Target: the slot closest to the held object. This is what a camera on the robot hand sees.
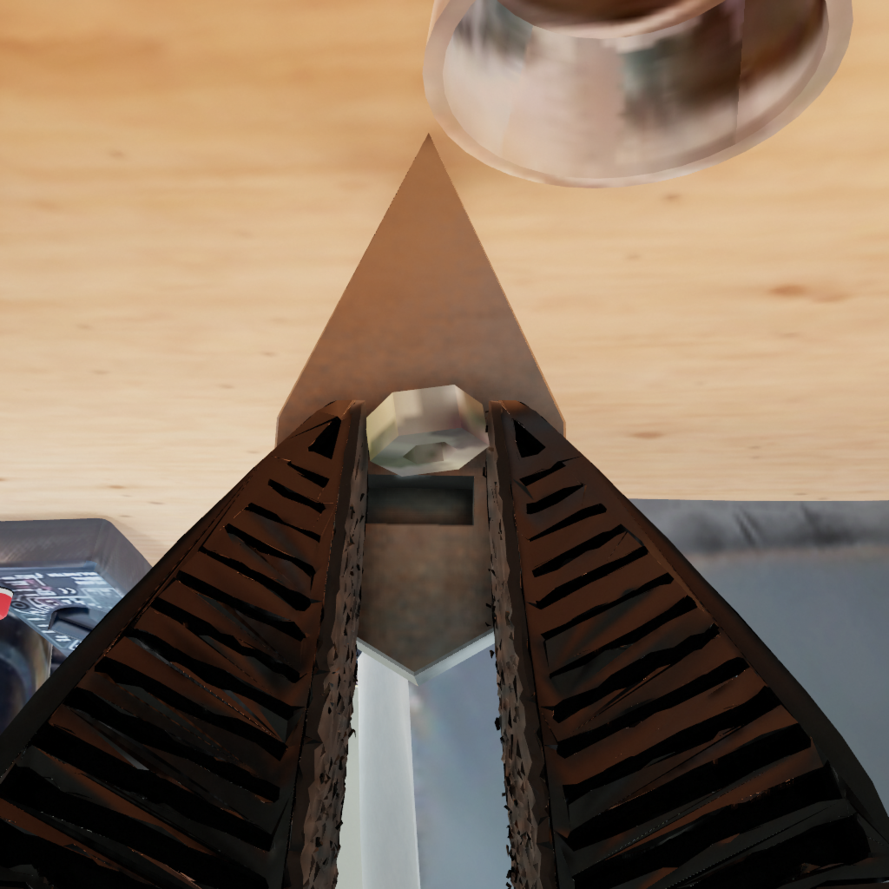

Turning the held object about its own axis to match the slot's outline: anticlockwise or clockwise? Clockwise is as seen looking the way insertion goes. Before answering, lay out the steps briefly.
Across its leading end, its midline runs from [391, 457] to [463, 448]
Matched to the slot, that would run from [391, 451] to [463, 453]
So it's rolled about 9° anticlockwise
Final answer: clockwise
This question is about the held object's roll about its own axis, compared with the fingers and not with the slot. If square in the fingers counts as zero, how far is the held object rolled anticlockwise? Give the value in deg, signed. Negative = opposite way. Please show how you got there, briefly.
Across its leading end, its midline runs from [391, 457] to [463, 448]
Square in the fingers, that would run from [391, 452] to [463, 452]
So it's rolled about 8° anticlockwise
Final answer: 8
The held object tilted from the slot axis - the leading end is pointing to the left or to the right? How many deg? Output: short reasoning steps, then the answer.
Leading end at [427, 452]
10 mm back along its center line: [426, 415]
If it were straight, that would be at [425, 423]
The difference has a component of 1.4 px to the right
At about 9.58 px/mm, that's 1.4 / 9.58 = 0.1 mm
Its tail end leans asin(0.1 / 10) = 1° that way, so its leading end points to the left
Final answer: left, 1 degree
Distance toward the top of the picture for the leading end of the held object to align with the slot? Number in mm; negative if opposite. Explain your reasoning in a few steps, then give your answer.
Leading end at [427, 452], slot at [418, 499]
Gap along the axis ≈ 21.5 mm
Pushed straight in, it lands at [430, 500]
Its miss has a component of 1.3 px toward the bottom of the picture
Scale that way ≈ 7.18 px/mm
Offset = 1.3 / 7.18 = 0.2 mm
Final answer: 0.2
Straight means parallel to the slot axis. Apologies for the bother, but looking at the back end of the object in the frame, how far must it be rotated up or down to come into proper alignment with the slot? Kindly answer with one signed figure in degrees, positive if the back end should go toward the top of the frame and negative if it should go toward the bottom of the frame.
-6°
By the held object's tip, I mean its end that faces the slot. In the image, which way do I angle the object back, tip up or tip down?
Tip up
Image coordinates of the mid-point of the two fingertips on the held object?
[427, 416]
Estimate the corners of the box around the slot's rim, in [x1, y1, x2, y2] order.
[362, 474, 474, 525]
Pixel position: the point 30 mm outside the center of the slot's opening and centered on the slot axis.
[410, 426]
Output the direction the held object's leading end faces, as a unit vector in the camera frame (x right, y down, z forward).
[-0.01, 0.40, 0.92]
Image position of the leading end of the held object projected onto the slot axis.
[413, 451]
